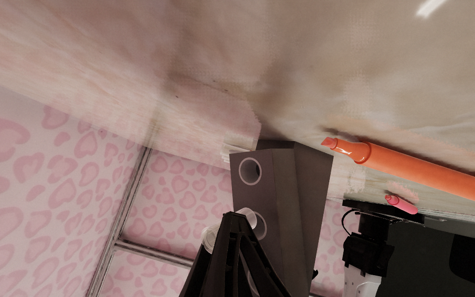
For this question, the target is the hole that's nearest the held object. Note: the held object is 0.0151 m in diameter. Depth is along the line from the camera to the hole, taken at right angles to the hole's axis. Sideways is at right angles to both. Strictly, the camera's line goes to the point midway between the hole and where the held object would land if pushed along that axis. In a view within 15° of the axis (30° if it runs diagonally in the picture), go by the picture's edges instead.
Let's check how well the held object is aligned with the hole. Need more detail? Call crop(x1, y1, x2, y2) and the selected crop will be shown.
crop(190, 170, 290, 270)
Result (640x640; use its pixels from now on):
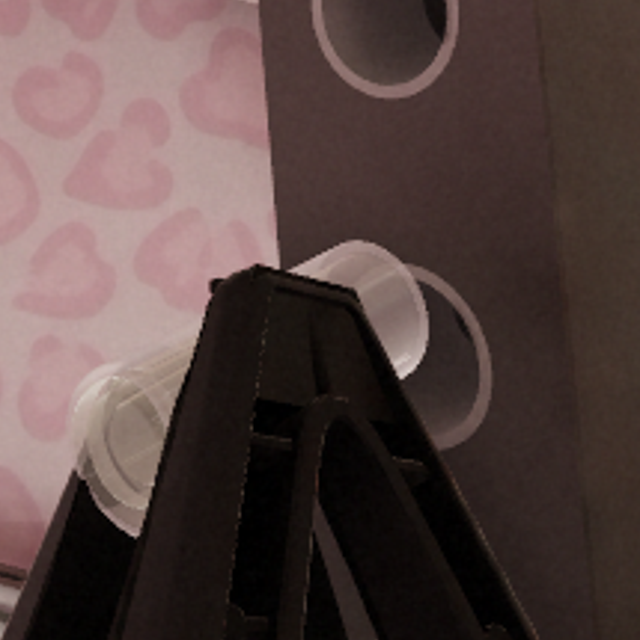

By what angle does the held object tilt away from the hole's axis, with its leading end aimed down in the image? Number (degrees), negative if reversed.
-2

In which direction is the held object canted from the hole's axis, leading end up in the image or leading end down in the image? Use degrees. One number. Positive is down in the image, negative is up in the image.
-2

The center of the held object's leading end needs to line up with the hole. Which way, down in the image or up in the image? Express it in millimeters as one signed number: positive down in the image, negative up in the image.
6.2

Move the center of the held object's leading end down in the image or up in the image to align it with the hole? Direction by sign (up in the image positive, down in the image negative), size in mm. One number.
-6.2

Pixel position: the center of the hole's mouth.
[412, 355]

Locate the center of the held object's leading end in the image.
[370, 310]

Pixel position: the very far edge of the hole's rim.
[359, 382]

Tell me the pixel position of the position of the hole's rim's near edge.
[467, 326]

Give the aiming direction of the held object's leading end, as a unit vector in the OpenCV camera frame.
[0.62, -0.04, 0.78]

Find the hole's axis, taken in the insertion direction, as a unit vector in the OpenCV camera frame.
[0.62, 0.00, 0.78]

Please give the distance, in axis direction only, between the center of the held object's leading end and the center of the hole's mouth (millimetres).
6.0

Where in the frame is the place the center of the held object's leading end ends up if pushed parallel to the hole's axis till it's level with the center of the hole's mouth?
[401, 294]

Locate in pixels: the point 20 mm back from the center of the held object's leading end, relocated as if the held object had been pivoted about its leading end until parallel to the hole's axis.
[249, 369]

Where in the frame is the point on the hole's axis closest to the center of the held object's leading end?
[381, 372]
